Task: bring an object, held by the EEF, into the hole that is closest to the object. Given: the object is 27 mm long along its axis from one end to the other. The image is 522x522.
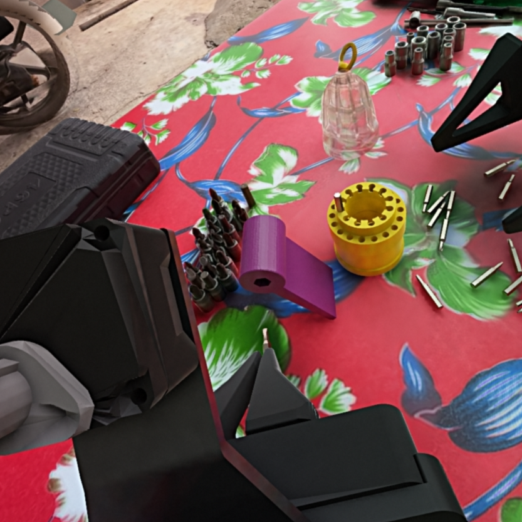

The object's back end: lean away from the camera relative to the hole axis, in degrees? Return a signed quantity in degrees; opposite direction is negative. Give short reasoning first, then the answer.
If it were straight, the object would be seen about 67° from end-on
It's seen about 62° from end-on
Its back end leans 67 - 62 = 5° towards the camera, so its leading end points away from the camera
Answer: -5

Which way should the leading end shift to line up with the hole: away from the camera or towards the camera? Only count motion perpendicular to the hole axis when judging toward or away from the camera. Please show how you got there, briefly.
Leading end at [264, 328], hole at [262, 282]
Gap along the axis ≈ 29.2 mm
Pushed straight in, it lands at [266, 279]
Its miss has a component of 3.0 px towards the camera
Scale that way ≈ 0.89 px/mm
Offset = 3.0 / 0.89 = 3.4 mm
Answer: Away

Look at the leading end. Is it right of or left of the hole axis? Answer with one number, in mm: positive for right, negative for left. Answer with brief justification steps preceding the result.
Leading end at [264, 328], hole at [262, 282]
Gap along the axis ≈ 29.2 mm
Pushed straight in, it lands at [266, 279]
Its miss has a component of 4.0 px right
Scale that way ≈ 1.78 px/mm
Offset = 4.0 / 1.78 = 2.2 mm
Answer: 2.2
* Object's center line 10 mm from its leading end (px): [266, 346]
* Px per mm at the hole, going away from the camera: 0.9
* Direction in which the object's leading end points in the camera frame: [-0.14, -0.74, 0.66]
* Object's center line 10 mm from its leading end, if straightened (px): [264, 347]
